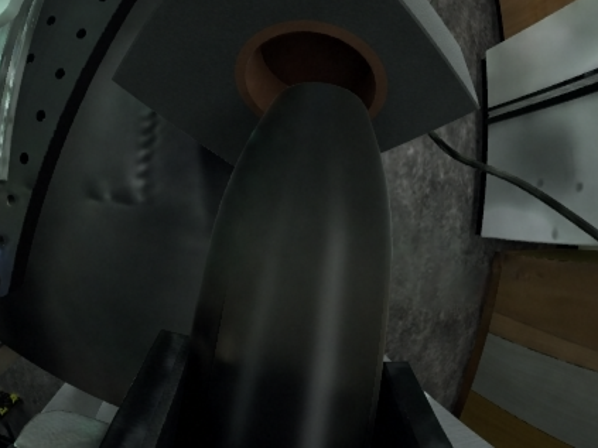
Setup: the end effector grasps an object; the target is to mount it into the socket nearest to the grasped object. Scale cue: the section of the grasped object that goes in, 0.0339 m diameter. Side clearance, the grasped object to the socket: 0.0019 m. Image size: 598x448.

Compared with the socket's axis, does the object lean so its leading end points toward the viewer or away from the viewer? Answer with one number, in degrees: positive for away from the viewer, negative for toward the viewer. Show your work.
If it were straight, the object would be seen about 46° from end-on
It's seen about 55° from end-on
Its tail end leans 55 - 46 = 9° away from the viewer, so its leading end points toward the viewer
Final answer: -9

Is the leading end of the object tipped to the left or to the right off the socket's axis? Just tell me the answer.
Left
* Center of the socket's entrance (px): (309, 87)
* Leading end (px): (320, 108)
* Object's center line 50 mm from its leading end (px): (291, 306)
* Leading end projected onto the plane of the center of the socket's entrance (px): (323, 89)
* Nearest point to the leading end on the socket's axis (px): (305, 106)
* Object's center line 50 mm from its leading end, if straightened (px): (285, 302)
